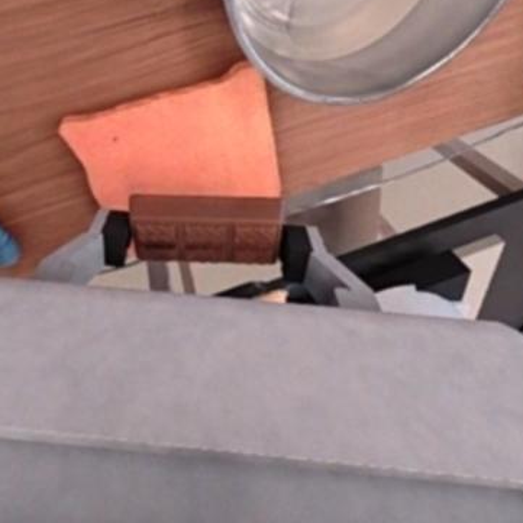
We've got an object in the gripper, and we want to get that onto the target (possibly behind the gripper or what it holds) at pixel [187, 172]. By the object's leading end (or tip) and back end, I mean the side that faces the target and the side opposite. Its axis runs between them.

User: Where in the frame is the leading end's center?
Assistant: (206, 222)
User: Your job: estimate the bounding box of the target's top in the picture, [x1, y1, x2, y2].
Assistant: [54, 60, 283, 261]
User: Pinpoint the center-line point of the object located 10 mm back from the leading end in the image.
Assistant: (205, 241)
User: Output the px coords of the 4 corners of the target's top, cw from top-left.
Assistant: (54, 126), (262, 60), (283, 206), (127, 261)
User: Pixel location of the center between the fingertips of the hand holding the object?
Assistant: (205, 226)
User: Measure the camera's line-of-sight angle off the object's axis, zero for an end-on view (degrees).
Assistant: 49°
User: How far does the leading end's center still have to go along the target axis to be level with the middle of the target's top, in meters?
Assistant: 0.0388 m
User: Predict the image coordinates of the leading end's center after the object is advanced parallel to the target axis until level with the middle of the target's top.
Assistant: (188, 169)
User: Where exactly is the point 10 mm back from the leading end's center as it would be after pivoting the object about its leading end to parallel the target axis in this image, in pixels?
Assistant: (211, 240)
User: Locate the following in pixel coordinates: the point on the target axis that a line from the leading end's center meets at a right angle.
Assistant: (203, 226)
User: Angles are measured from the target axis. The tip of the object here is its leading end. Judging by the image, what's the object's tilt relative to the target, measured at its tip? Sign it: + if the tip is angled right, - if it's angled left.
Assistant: 16°
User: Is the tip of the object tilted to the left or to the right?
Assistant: The tip is tilted to the right.
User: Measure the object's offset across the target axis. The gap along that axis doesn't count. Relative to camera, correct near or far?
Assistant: Far
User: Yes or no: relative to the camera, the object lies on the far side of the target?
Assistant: No
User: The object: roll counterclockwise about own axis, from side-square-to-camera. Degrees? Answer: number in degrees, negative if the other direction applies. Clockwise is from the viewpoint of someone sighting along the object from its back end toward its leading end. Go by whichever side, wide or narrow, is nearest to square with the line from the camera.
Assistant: 3
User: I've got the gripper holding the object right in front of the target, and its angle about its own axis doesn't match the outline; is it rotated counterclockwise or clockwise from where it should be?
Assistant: It's rotated 12° clockwise from where it should be.
